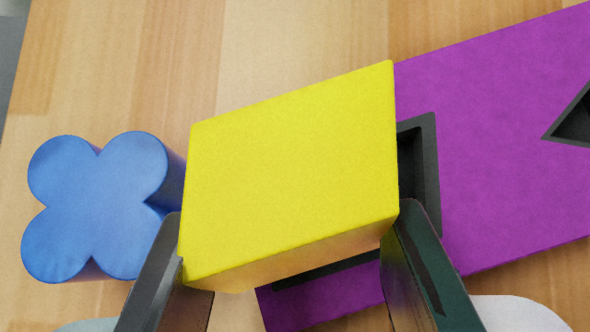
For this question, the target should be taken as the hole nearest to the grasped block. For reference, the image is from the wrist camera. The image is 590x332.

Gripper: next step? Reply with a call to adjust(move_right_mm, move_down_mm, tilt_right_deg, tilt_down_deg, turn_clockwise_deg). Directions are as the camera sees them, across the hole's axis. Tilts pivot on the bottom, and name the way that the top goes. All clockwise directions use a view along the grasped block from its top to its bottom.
adjust(13.1, -5.4, 2, 4, 0)
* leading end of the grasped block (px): (308, 214)
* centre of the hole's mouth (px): (356, 198)
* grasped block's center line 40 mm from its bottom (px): (288, 168)
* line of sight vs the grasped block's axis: 12°
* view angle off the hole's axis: 10°
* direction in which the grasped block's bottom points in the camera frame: [0.12, 0.30, 0.95]
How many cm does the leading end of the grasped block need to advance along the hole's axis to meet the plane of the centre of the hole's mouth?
Unclear when looking along the axis: roughly 0.40 to 1.80 cm. A side view would settle it.
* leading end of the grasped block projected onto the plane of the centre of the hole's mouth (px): (309, 218)
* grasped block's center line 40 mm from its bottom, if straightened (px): (296, 182)
